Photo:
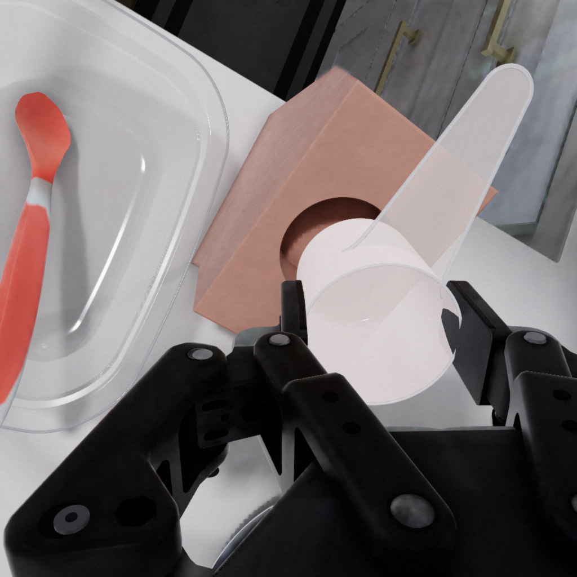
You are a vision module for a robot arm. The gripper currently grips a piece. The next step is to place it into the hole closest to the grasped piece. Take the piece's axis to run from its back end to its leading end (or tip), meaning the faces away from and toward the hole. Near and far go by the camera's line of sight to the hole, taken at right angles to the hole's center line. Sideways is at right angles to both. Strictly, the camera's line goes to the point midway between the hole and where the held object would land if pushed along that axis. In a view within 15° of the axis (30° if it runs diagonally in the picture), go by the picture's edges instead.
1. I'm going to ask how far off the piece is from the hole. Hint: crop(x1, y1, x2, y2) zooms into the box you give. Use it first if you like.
crop(220, 140, 470, 390)
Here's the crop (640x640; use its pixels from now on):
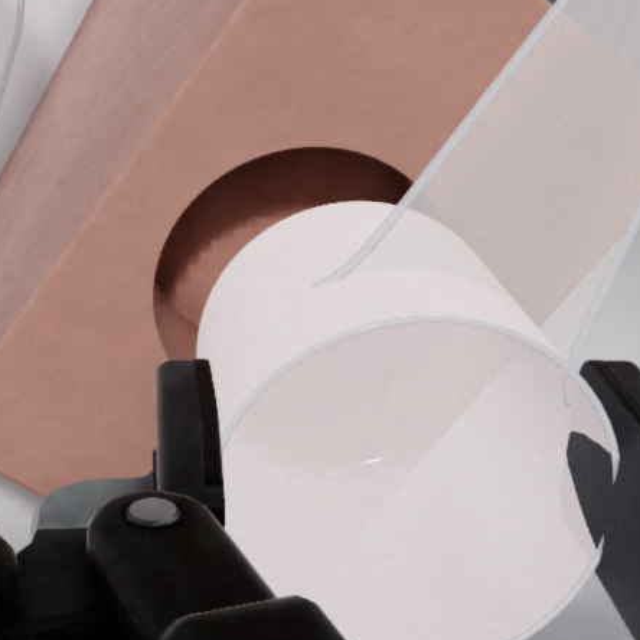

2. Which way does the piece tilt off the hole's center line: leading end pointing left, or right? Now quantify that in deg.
right, 1 degree

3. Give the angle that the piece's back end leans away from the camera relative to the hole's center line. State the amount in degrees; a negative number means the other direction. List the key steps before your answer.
If it were straight, the piece would be seen about 29° from end-on
It's seen about 26° from end-on
Its back end leans 29 - 26 = 3° toward the camera, so its leading end points away from the camera
Final answer: -3

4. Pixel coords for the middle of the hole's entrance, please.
(304, 293)

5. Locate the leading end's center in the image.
(346, 340)

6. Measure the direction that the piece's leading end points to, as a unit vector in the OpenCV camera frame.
[-0.04, -0.43, 0.90]

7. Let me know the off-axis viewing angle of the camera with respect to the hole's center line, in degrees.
26 degrees

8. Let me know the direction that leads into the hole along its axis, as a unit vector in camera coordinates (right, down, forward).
[-0.08, -0.47, 0.88]

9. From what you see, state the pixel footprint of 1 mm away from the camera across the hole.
5.8

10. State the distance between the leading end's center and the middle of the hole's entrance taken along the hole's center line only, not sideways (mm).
13.4 mm

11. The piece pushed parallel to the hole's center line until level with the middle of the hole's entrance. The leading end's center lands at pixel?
(329, 301)

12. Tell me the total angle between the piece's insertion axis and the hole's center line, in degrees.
3 degrees
